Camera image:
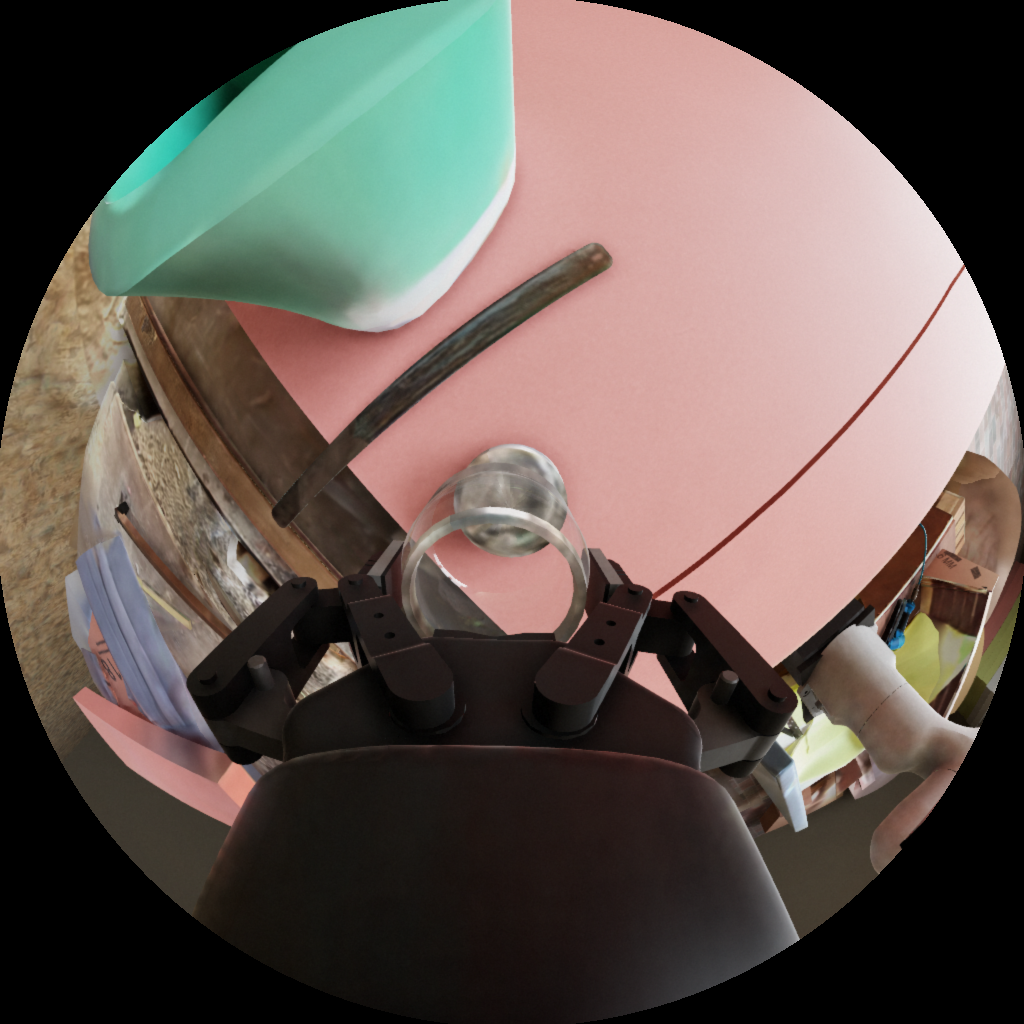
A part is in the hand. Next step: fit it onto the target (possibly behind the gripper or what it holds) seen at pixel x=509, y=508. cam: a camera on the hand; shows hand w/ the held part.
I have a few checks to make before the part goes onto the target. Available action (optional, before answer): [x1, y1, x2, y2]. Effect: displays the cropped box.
[390, 430, 630, 670]
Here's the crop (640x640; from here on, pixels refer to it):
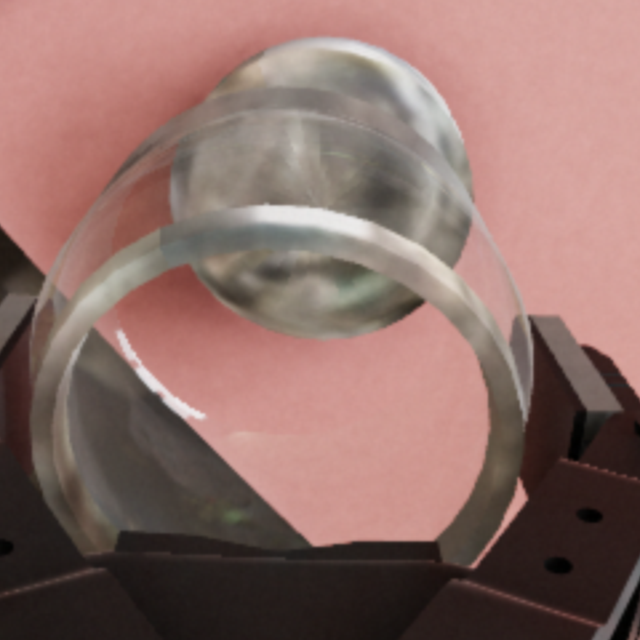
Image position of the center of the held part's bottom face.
[286, 281]
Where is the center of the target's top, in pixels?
[318, 208]
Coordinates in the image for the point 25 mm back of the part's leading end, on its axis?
[282, 337]
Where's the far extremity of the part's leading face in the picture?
[254, 438]
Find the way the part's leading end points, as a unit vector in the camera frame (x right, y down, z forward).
[-0.01, -0.31, 0.95]
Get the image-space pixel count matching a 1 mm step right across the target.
4.5
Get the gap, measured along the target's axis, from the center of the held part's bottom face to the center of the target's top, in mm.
34
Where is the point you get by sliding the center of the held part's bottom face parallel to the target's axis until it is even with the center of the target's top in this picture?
[300, 223]
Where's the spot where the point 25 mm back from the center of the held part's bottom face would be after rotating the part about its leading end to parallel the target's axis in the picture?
[273, 338]
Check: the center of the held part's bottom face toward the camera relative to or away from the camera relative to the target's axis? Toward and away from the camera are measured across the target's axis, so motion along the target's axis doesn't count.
away
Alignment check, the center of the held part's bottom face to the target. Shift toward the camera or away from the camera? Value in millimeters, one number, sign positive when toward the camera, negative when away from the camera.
+4
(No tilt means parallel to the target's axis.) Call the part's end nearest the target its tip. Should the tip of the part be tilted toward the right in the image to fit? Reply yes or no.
yes
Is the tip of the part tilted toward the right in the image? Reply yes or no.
no
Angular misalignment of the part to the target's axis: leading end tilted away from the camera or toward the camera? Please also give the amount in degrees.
1.4 deg away
